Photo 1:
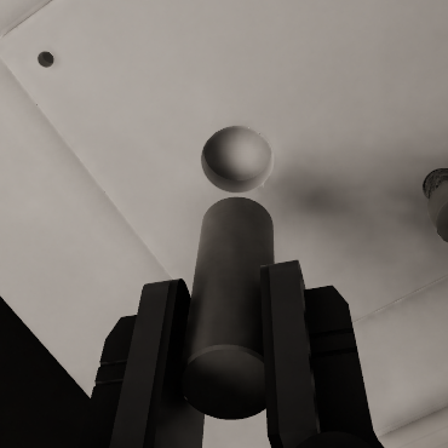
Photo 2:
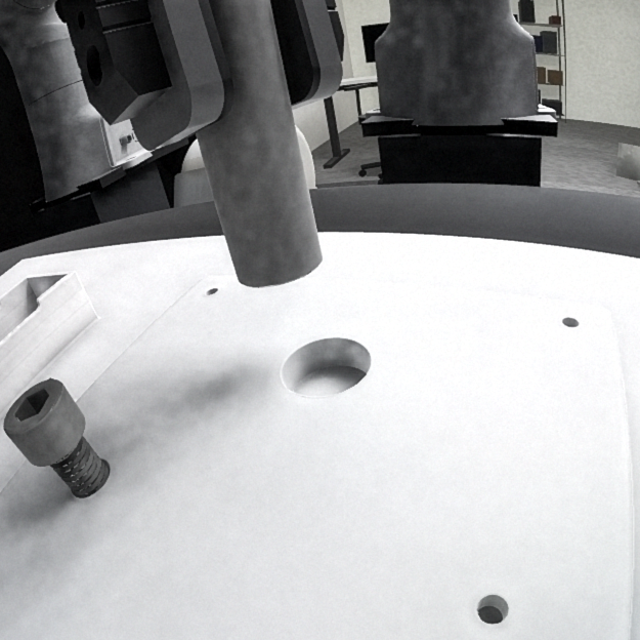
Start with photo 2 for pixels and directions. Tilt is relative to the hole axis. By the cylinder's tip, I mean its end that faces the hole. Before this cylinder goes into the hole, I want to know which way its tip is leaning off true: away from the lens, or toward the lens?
Toward the lens
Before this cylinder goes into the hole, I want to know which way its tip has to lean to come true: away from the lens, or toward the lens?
Away from the lens
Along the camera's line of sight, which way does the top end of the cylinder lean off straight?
Away from the camera
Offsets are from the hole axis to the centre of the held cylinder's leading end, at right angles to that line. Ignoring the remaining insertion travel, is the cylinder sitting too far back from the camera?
Yes.
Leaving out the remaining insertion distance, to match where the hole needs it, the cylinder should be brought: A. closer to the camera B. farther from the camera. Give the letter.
A
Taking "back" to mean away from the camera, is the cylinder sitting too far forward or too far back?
too far back
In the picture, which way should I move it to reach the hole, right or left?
right
